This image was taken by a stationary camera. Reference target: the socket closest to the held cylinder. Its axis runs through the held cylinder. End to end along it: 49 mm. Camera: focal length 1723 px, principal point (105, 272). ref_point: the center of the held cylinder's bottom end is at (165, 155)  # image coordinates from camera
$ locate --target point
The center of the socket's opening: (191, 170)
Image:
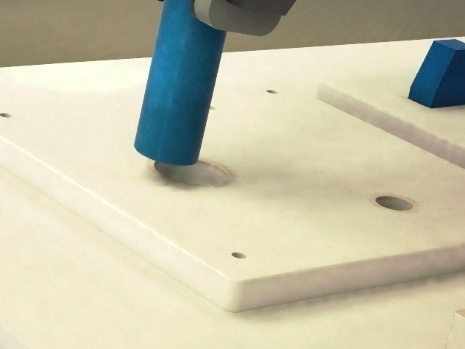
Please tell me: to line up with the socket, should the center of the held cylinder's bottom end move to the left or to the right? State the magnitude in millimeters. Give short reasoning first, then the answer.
Lower end at (165, 155), socket at (191, 170)
Gap along the axis ≈ 5.7 mm
Pushed straight in, it lands at (161, 178)
Its miss has a component of 28.1 px to the left
Scale that way ≈ 4.23 px/mm
Offset = 28.1 / 4.23 = 6.6 mm
Final answer: Right, 6.6 mm

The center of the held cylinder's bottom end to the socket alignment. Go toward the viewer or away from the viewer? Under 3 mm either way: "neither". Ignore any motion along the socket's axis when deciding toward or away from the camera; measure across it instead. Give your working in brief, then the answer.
Lower end at (165, 155), socket at (191, 170)
Gap along the axis ≈ 5.7 mm
Pushed straight in, it lands at (161, 178)
Its miss has a component of 13.4 px toward the viewer
Scale that way ≈ 1.4 px/mm
Offset = 13.4 / 1.4 = 9.6 mm
Final answer: Away

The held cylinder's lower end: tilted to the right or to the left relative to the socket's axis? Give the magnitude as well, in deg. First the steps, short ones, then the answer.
Lower end at (165, 155)
30 mm back along its center line: (192, 31)
If it were straight, that would be at (186, 31)
The difference has a component of 6.2 px to the right
At about 4.42 px/mm, that's 6.2 / 4.42 = 1.4 mm
Its back end leans asin(1.4 / 30) = 3° that way, so its lower end points to the left
Final answer: Left, 3°

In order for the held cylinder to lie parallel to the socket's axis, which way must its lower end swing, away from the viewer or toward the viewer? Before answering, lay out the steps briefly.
If it were straight, the held cylinder would be seen about 71° from end-on
It's seen about 75° from end-on
Its back end leans 75 - 71 = 4° away from the viewer, so its lower end points toward the viewer
Final answer: Away

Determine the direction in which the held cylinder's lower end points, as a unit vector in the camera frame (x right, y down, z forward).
[-0.20, 0.92, 0.33]

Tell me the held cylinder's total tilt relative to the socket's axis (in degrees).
4°
